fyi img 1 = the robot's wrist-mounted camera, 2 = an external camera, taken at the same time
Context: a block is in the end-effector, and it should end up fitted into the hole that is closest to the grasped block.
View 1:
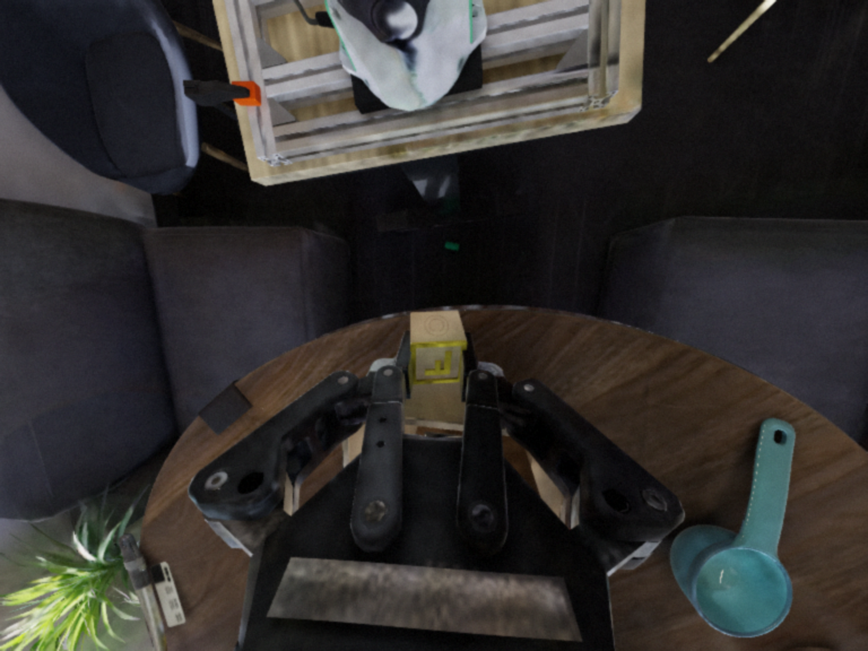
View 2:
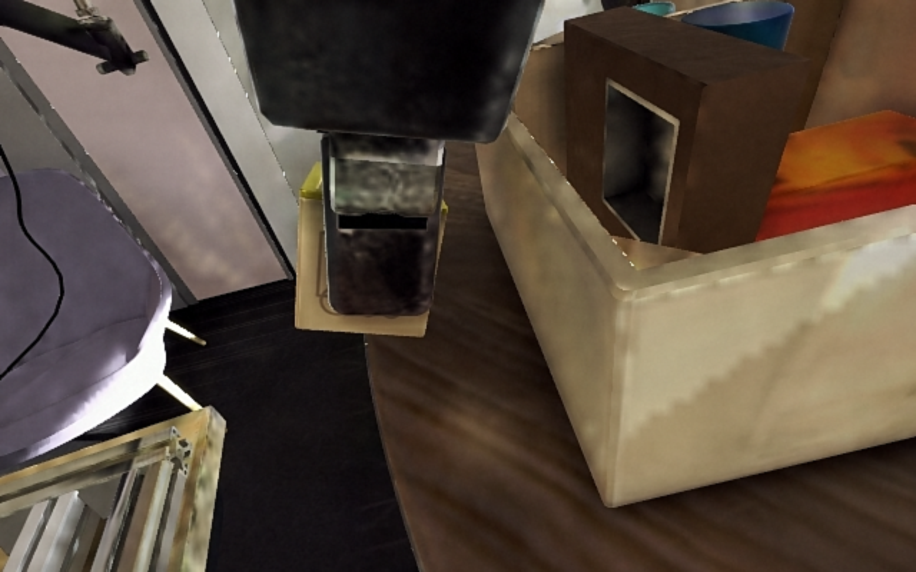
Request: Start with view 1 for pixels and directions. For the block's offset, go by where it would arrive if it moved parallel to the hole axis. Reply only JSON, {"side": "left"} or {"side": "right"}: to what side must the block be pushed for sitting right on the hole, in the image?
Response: {"side": "right"}
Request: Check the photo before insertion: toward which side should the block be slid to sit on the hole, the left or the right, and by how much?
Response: The right, 9.6 mm
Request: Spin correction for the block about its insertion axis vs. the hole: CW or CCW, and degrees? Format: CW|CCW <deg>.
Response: CW 12.4
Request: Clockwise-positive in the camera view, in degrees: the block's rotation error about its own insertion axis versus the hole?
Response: -12.4°
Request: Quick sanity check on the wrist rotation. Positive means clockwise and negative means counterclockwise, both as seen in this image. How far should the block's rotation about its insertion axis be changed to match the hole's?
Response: 12.4°
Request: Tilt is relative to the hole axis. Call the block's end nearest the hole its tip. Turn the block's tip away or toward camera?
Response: toward
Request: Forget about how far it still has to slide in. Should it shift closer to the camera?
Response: Yes
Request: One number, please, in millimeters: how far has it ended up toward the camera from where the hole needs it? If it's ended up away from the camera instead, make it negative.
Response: -4.4 mm
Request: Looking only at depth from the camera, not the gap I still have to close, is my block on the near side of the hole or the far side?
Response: It's on the far side.
